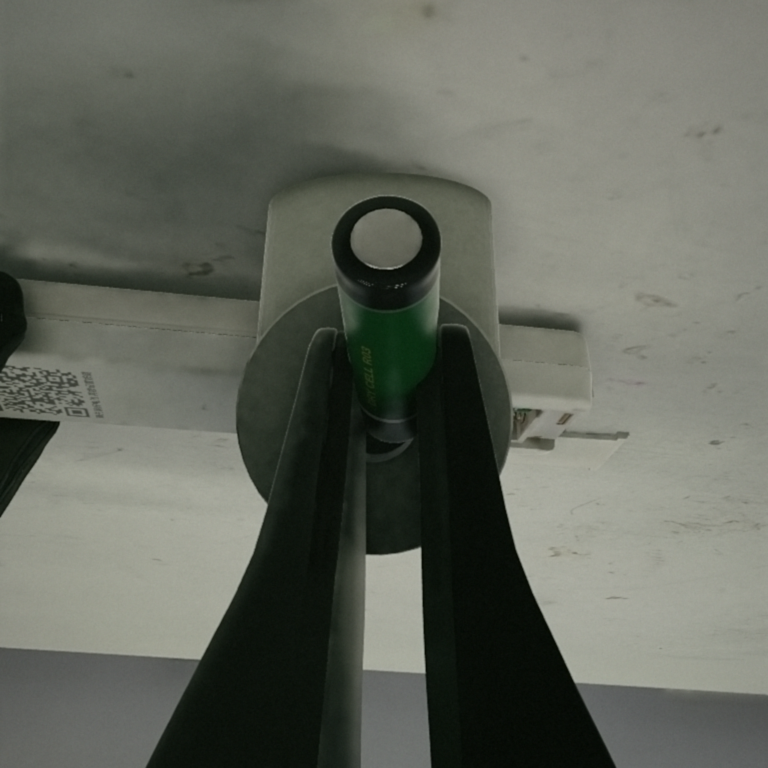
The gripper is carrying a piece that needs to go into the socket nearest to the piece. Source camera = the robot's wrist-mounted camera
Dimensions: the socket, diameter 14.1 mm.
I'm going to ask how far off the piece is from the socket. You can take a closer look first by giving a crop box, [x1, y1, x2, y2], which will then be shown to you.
[220, 230, 570, 580]
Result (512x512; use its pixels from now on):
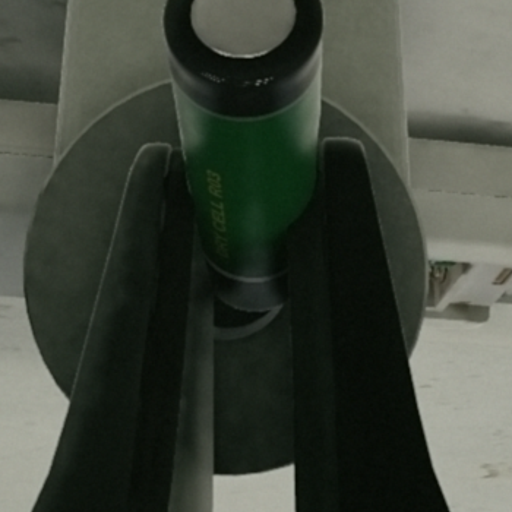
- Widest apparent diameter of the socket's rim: 131 px
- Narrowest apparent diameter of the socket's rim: 129 px
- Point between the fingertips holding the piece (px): (258, 219)
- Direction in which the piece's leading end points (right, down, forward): [0.03, 0.40, 0.92]
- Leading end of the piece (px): (256, 267)
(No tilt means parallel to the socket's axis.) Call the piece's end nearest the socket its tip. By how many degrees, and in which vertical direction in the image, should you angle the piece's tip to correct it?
25° up
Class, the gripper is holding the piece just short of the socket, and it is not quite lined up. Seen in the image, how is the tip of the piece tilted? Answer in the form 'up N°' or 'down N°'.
down 25°
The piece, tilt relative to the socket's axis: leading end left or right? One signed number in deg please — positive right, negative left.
1
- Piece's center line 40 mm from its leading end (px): (244, 44)
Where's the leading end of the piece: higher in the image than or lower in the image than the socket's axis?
Higher
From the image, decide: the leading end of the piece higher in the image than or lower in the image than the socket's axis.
Higher
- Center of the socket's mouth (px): (224, 274)
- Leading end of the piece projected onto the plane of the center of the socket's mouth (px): (258, 257)
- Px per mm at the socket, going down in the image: 9.3
